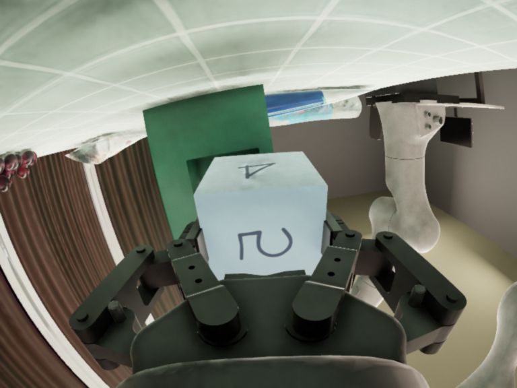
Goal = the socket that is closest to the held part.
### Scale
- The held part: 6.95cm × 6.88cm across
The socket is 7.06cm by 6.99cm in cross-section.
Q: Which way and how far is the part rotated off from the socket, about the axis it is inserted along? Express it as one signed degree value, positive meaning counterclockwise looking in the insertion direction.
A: -5°
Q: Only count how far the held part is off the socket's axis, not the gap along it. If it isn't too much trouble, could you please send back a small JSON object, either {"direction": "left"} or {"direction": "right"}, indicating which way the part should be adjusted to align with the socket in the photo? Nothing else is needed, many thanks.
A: {"direction": "left"}
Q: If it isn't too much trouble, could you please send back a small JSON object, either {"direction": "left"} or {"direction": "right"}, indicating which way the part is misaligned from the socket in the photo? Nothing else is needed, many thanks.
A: {"direction": "right"}
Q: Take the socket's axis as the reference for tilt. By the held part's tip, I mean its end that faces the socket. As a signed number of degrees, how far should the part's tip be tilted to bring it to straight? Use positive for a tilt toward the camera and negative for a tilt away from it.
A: -7°
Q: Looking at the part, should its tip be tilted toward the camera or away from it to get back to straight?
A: away
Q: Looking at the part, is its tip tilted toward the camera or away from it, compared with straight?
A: toward
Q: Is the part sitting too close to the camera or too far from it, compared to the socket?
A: Too close
